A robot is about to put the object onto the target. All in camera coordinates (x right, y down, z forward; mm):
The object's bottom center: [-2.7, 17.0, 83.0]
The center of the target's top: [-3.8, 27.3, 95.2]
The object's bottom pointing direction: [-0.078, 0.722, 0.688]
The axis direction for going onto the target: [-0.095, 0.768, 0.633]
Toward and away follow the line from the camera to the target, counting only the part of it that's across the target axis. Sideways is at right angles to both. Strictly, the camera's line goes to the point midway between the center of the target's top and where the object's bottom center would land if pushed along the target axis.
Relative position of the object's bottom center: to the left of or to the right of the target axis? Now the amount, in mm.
0 mm
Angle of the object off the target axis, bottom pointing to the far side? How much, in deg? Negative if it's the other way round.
4
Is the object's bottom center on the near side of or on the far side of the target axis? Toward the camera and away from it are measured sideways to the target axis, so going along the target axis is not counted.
Near side
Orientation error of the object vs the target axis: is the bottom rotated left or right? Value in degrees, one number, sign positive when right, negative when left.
1
